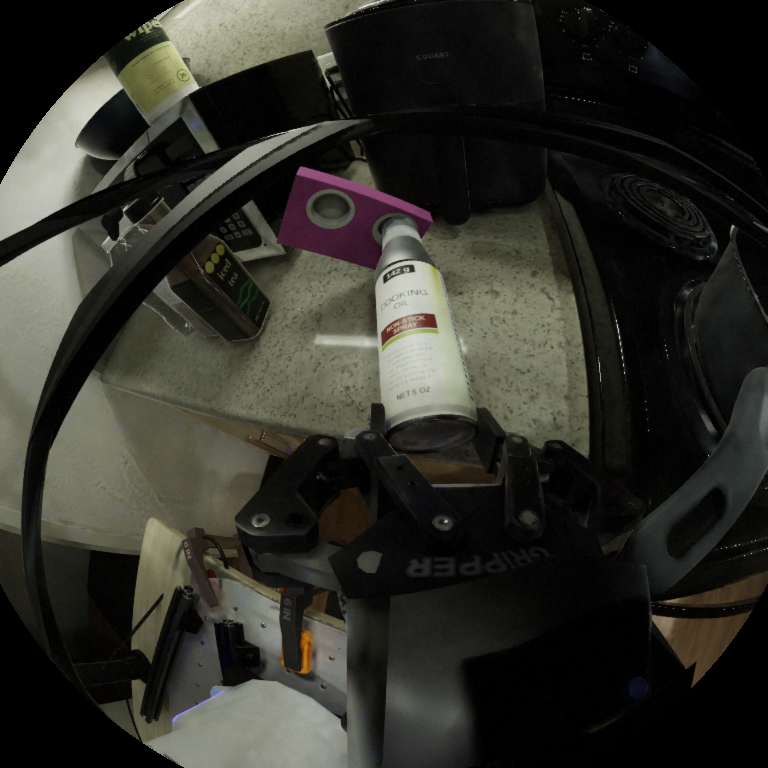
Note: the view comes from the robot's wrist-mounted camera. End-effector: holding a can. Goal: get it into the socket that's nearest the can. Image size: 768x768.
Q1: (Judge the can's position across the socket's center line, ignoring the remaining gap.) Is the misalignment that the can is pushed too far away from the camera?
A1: No

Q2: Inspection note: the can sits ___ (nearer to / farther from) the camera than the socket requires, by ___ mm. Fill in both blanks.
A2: Nearer to, 1.9 mm

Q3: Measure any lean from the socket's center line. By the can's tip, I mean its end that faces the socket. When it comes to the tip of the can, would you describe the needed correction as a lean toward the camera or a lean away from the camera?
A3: Toward

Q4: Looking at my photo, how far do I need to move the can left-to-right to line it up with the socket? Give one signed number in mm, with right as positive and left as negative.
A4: -3.5 mm
